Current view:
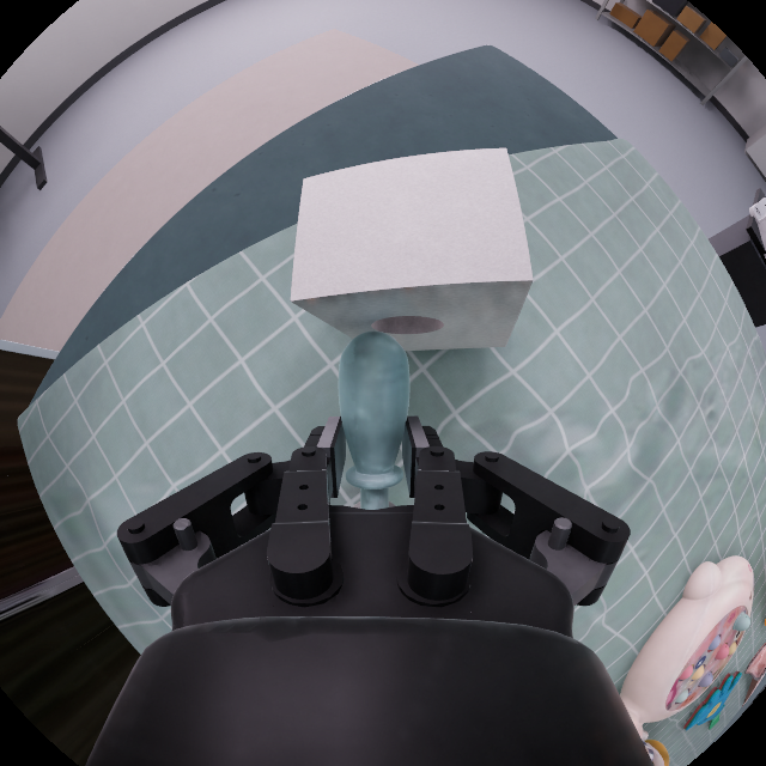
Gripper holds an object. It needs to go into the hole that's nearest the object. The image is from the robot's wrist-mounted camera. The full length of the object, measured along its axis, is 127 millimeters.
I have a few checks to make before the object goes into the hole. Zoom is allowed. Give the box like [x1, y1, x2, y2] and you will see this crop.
[190, 220, 540, 570]
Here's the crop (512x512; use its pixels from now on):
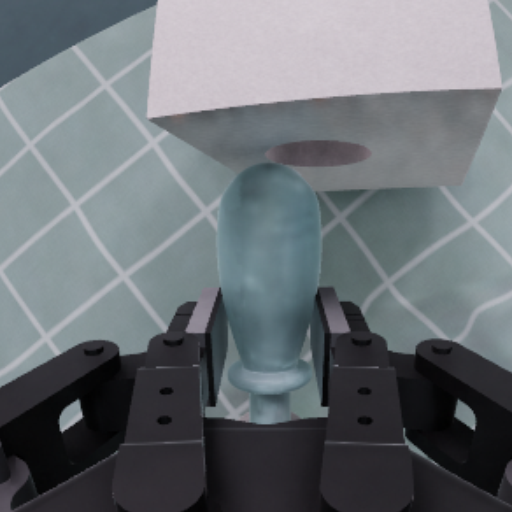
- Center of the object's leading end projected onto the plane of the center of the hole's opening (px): (269, 154)
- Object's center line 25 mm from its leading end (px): (269, 244)
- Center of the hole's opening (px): (318, 154)
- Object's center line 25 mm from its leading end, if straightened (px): (269, 244)
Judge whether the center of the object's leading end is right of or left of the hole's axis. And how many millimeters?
15 mm left
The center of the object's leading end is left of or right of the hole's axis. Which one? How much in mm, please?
15 mm left
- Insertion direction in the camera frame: [0.00, -1.00, 0.09]
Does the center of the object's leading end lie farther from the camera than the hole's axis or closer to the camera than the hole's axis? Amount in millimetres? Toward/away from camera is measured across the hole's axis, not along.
1 mm closer
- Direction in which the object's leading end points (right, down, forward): [0.00, -1.00, -0.06]
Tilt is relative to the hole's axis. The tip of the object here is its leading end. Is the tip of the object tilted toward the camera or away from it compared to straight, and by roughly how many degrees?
Toward the camera, 9°
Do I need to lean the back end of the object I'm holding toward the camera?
Yes.
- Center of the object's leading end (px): (269, 162)
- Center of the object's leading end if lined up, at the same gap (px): (318, 162)
